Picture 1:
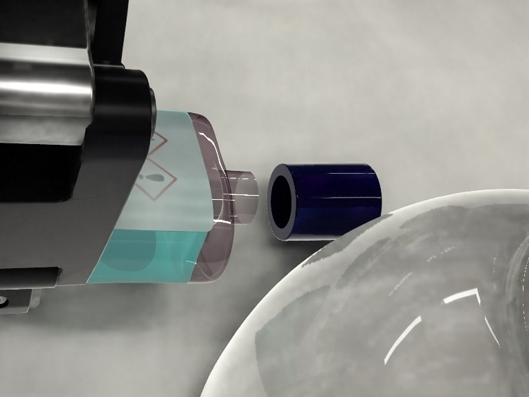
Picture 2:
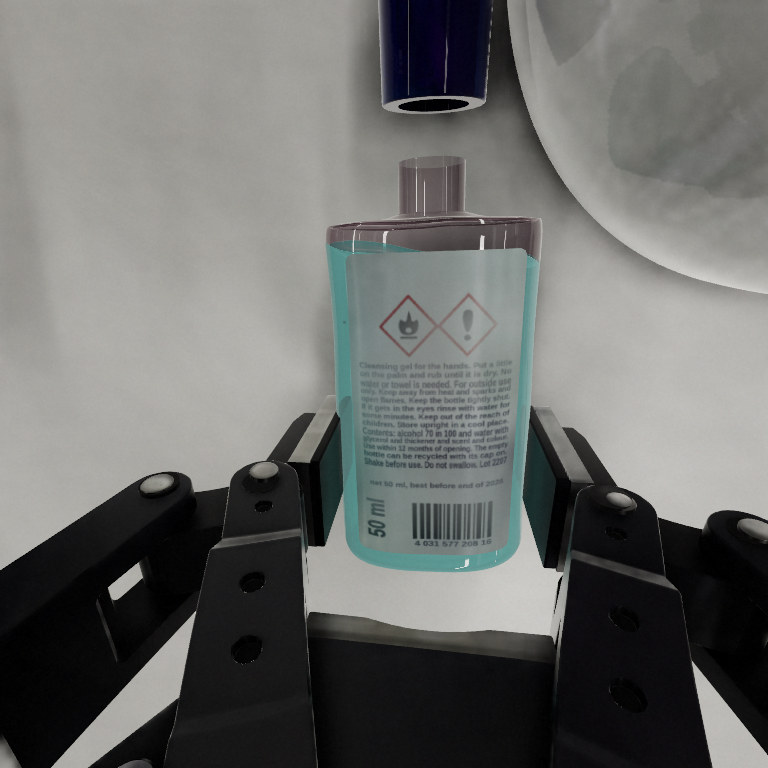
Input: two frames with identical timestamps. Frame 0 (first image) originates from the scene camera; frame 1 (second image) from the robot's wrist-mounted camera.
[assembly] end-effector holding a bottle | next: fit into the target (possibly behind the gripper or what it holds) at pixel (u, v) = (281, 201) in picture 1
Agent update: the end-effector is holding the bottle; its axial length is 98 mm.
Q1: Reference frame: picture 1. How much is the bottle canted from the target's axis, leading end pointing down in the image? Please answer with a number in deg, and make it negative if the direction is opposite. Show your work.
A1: Leading end at [246, 197]
30 mm back along its center line: [143, 193]
If it were straight, that would be at [140, 199]
The difference has a component of 6.1 px up in the image
At about 3.81 px/mm, that's 6.1 / 3.81 = 1.6 mm
Its back end leans asin(1.6 / 30) = 3° that way, so its leading end points down in the image
Answer: 3

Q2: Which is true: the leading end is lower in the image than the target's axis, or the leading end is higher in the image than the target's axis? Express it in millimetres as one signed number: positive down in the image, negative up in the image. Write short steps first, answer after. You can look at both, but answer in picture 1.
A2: Leading end at [246, 197], target at [281, 201]
Gap along the axis ≈ 11.2 mm
Pushed straight in, it lands at [282, 197]
Its miss has a component of 4.7 px up in the image
Scale that way ≈ 3.51 px/mm
Offset = 4.7 / 3.51 = 1.3 mm
Answer: -1.3

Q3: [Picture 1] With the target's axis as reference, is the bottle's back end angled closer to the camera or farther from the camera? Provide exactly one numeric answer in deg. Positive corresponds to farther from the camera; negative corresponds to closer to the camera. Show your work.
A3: If it were straight, the bottle would be seen about 68° from end-on
It's seen about 64° from end-on
Its back end leans 68 - 64 = 4° closer to the camera, so its leading end points farther from the camera
Answer: -4

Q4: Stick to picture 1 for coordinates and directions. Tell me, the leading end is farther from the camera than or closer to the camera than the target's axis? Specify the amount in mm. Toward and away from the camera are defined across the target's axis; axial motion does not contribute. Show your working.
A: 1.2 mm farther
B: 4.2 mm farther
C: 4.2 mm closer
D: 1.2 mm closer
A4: Picture 1: leading end at [246, 197], target at [281, 201]
Picture 2: leading end at [431, 162], target at [433, 104]
Let g be the gap along the axis, d the offset away from picture 1's camera, and s the offset downward in picture 1
s ≈ -1.3 mm
In picture 1 it looks 9.8 mm out along the axis: 0.91 g + 0.41 d = 9.8
In picture 2 it looks -0.3 mm across the axis (right is positive): -0.61 d + 0.79 s = -0.3
Solving: g = 11.3 mm, d = -1.2 mm
Answer: D
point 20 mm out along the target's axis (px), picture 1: [215, 203]
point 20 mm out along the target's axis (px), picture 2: [432, 204]
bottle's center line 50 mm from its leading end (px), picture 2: [431, 378]
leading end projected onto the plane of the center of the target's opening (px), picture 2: [431, 103]

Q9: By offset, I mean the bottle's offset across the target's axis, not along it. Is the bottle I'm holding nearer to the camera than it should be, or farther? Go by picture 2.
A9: It's nearer than it should be.

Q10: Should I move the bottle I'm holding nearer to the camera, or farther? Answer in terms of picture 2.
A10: I should move it farther.
